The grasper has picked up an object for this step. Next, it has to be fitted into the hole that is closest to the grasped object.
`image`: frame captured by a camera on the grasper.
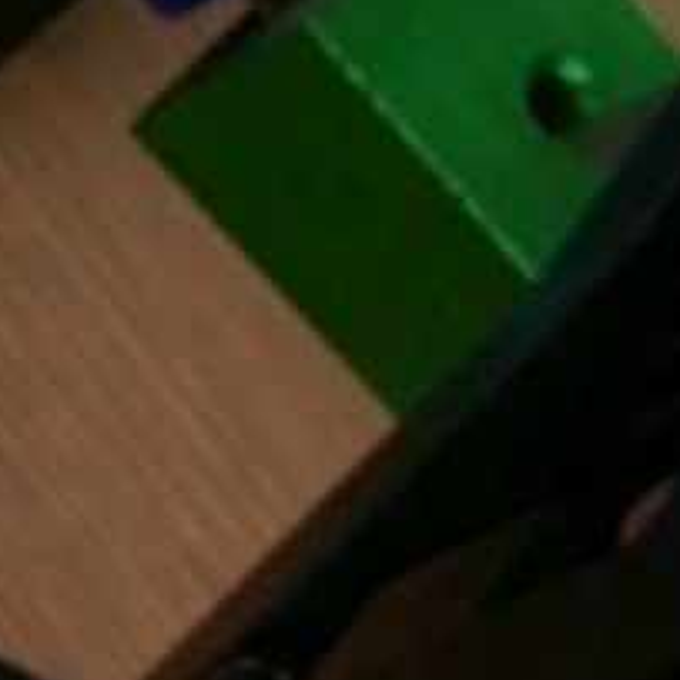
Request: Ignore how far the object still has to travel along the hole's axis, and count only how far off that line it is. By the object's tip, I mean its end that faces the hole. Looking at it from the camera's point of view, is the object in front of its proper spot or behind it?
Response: front
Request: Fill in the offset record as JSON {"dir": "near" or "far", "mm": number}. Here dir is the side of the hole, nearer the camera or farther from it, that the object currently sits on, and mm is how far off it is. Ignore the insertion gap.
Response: {"dir": "near", "mm": 8.0}
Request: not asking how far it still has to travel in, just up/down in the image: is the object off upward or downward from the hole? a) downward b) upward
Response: a
